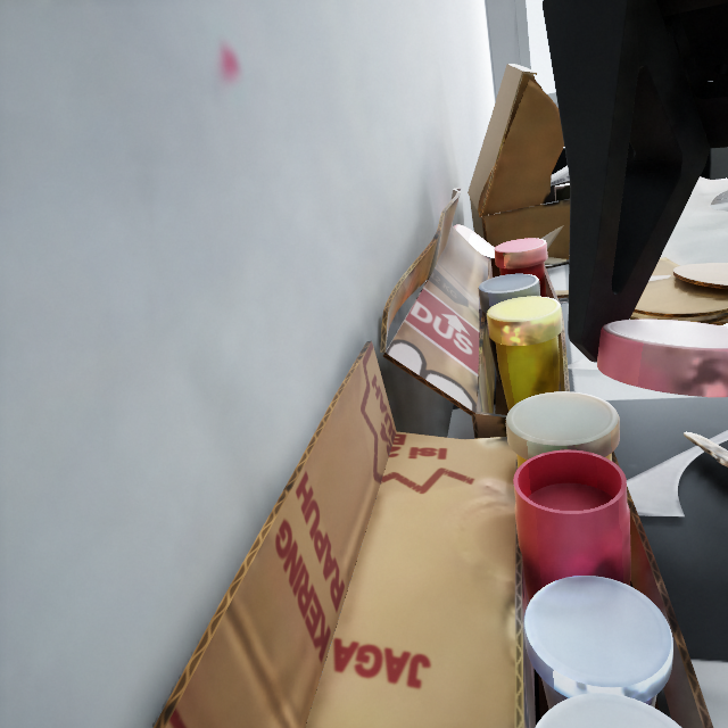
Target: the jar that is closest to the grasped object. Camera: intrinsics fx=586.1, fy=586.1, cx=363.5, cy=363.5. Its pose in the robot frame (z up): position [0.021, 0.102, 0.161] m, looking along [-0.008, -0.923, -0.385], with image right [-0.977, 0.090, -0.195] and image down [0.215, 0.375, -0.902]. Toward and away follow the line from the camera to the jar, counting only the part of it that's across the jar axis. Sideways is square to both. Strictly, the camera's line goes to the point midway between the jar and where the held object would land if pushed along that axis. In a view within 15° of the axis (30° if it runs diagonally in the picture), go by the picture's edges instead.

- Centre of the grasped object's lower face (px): (674, 374)
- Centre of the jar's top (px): (568, 479)
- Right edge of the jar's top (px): (627, 482)
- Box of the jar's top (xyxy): [513, 449, 626, 513]
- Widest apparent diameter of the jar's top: 113 px
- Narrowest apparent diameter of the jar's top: 64 px
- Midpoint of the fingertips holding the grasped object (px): (662, 369)
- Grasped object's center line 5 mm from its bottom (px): (678, 351)
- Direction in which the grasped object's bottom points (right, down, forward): [-0.01, 0.97, 0.26]
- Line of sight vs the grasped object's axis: 76°
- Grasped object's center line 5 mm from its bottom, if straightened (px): (675, 352)
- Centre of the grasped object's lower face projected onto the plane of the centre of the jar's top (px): (673, 475)
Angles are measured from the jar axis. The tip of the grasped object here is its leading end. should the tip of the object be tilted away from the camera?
yes
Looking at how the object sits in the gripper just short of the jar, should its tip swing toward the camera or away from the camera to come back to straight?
Its tip should swing 12° away from the camera.
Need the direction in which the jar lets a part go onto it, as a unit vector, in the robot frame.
[0.00, 0.00, -1.00]
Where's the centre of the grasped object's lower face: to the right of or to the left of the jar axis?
Right
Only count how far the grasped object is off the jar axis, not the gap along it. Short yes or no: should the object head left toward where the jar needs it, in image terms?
Yes
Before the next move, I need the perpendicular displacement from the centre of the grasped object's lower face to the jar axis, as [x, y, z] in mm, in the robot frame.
[21.5, -6.7, 0.0]
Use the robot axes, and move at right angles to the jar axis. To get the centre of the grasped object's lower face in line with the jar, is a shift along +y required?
No
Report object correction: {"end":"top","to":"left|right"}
{"end":"top","to":"left"}
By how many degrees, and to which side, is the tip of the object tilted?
8° to the left
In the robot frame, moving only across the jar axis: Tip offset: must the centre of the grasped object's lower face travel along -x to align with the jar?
No
